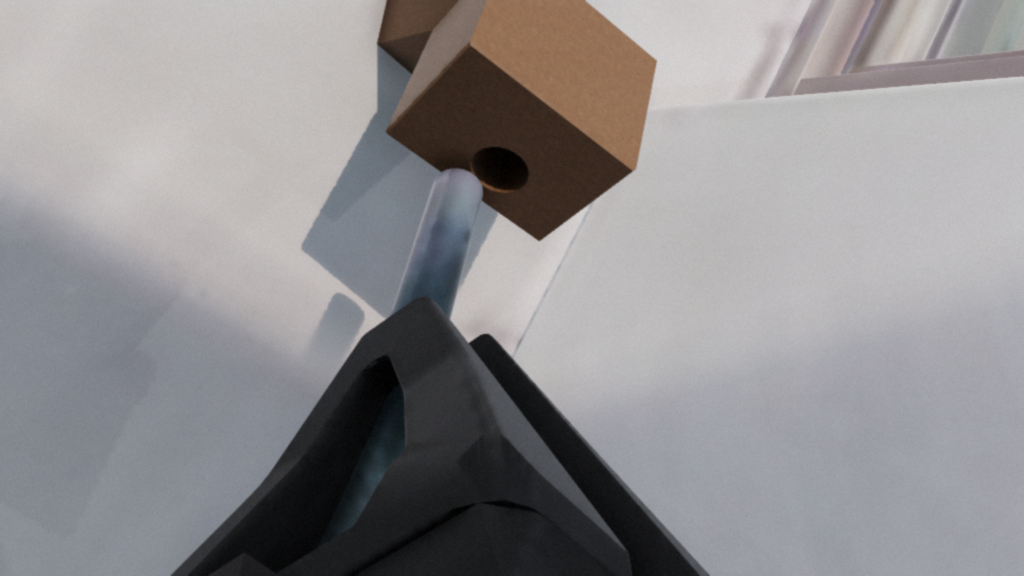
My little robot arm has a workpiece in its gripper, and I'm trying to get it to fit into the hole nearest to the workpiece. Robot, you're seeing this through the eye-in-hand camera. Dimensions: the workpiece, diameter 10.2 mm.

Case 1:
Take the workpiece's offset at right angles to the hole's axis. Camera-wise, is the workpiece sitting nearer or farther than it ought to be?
farther

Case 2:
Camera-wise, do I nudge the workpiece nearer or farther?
nearer

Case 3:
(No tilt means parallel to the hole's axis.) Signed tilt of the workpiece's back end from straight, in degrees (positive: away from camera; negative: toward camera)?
-6°

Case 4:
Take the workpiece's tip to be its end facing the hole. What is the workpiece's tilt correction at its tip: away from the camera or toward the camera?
The tip needs 6° toward the camera.

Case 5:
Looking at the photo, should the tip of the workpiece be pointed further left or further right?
It should be pointed further right.
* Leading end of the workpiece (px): (459, 186)
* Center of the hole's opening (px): (499, 170)
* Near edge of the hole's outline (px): (507, 149)
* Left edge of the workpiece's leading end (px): (435, 178)
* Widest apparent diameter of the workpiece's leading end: 51 px
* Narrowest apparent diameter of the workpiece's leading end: 39 px
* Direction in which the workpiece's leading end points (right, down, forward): [0.14, -0.69, 0.71]
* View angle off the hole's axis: 44°
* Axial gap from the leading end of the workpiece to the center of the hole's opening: 2 mm
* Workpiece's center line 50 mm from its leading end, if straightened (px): (387, 383)
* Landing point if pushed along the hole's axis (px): (462, 178)
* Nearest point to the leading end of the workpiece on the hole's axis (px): (496, 178)
